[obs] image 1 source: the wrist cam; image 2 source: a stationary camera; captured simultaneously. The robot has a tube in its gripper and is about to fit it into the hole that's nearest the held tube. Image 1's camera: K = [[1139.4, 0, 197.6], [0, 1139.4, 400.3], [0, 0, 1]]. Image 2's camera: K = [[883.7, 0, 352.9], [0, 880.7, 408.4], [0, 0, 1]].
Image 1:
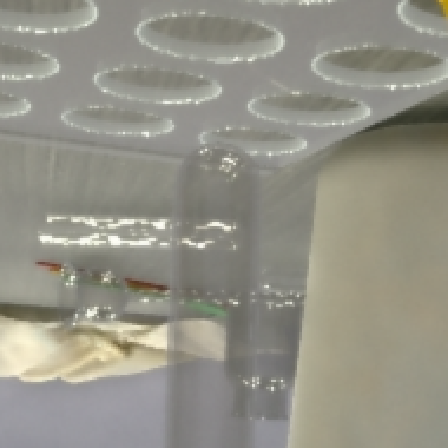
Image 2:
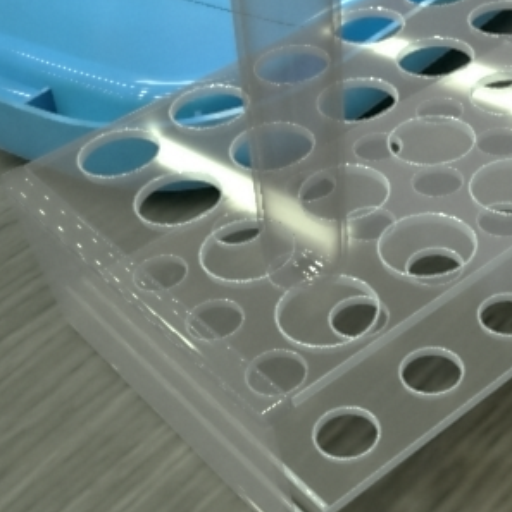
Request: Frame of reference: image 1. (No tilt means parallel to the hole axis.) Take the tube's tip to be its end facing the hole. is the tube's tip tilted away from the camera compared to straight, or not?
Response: yes

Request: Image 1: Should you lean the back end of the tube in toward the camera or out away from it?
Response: away

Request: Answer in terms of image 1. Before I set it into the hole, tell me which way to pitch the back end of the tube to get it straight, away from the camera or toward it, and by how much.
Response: Away from the camera by 5°

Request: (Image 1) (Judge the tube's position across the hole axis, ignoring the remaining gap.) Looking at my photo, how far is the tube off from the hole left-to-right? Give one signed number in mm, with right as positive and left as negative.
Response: -4.3 mm

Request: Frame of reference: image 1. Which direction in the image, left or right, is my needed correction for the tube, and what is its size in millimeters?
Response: Right, 4.3 mm

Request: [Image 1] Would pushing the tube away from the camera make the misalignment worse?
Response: No

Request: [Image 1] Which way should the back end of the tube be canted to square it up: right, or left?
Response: It should be canted left.

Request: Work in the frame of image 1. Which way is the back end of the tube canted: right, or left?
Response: It's canted right.
